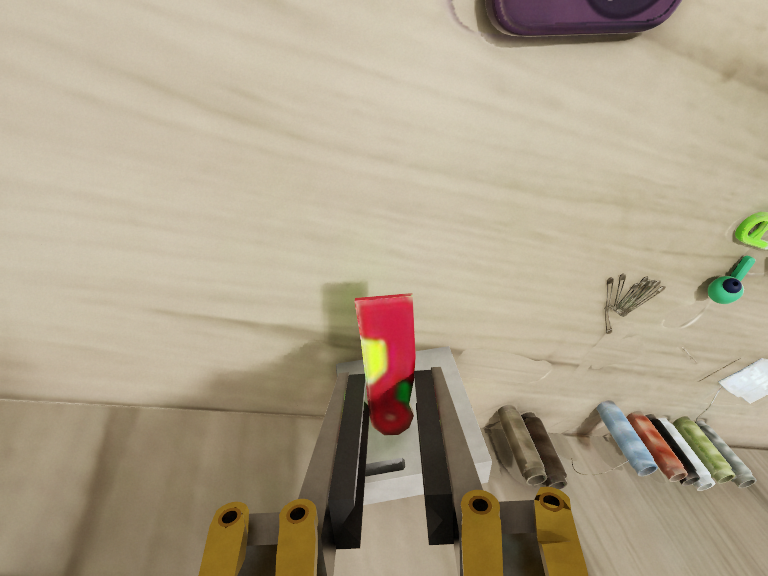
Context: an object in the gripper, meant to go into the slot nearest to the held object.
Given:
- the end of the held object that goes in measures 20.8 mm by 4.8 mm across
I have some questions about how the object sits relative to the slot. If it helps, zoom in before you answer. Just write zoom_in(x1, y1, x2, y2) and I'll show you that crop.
zoom_in(270, 260, 520, 510)
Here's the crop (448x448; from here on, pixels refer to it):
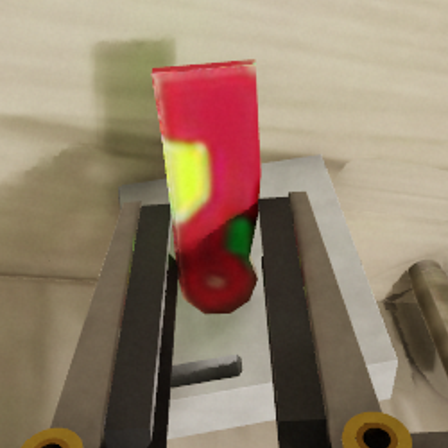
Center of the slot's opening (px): (203, 371)
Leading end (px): (220, 310)
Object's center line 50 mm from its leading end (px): (208, 147)
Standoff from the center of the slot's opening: 24 mm
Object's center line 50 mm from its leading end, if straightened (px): (210, 184)
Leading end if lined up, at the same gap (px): (197, 323)
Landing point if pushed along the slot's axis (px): (224, 358)
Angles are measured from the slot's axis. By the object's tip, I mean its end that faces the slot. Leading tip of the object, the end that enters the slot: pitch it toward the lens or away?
Away
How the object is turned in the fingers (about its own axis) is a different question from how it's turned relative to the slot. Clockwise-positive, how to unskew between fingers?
+6°
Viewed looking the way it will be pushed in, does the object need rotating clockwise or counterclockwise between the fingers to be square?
clockwise
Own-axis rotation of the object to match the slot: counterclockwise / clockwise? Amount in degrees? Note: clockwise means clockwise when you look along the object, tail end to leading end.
Counterclockwise, 2°
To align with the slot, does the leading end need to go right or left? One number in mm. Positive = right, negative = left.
-6
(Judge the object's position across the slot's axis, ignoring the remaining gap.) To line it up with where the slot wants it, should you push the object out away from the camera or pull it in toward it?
Pull in
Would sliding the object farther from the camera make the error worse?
Yes
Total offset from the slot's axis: 7 mm
